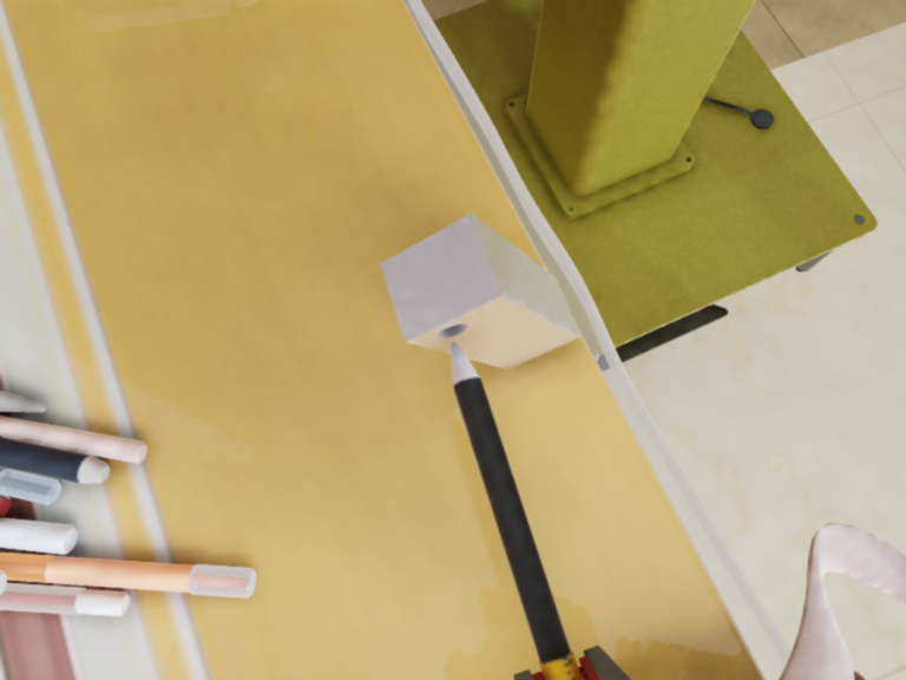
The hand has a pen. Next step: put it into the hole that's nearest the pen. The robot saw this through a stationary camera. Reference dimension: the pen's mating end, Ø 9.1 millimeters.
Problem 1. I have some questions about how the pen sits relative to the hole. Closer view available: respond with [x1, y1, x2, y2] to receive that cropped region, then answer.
[360, 290, 490, 420]
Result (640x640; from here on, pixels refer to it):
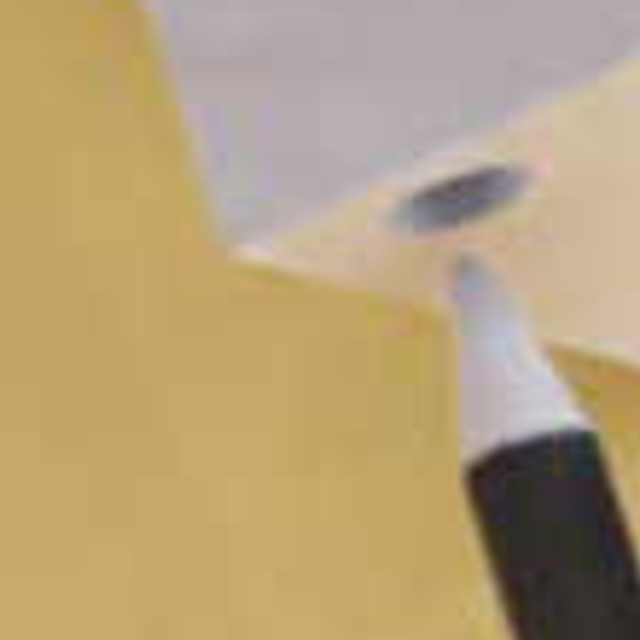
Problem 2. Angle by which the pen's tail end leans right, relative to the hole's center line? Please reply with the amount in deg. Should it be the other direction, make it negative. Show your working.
Leading end at [461, 253]
20 mm back along its center line: [559, 551]
If it were straight, that would be at [565, 547]
The difference has a component of 7.1 px left
At about 16.22 px/mm, that's 7.1 / 16.22 = 0.4 mm
Its tail end leans asin(0.4 / 20) = 1° that way, so its leading end points right
=> -1
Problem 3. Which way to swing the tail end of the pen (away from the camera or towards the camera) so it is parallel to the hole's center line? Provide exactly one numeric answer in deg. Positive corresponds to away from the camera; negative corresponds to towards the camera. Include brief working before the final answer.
If it were straight, the pen would be seen about 74° from end-on
It's seen about 76° from end-on
Its tail end leans 76 - 74 = 2° away from the camera, so its leading end points towards the camera
=> -2
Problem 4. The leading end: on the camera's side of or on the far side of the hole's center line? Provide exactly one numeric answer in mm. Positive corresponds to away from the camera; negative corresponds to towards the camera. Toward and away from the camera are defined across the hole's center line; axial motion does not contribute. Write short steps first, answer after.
Leading end at [461, 253], hole at [458, 201]
Gap along the axis ≈ 0.7 mm
Pushed straight in, it lands at [458, 242]
Its miss has a component of 38.8 px away from the camera
Scale that way ≈ 4.69 px/mm
Offset = 38.8 / 4.69 = 8.3 mm
=> 8.3
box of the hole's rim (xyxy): [381, 165, 534, 235]
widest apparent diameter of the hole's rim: 162 px
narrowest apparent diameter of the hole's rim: 48 px
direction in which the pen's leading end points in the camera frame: [-0.30, -0.92, 0.25]
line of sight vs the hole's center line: 73°
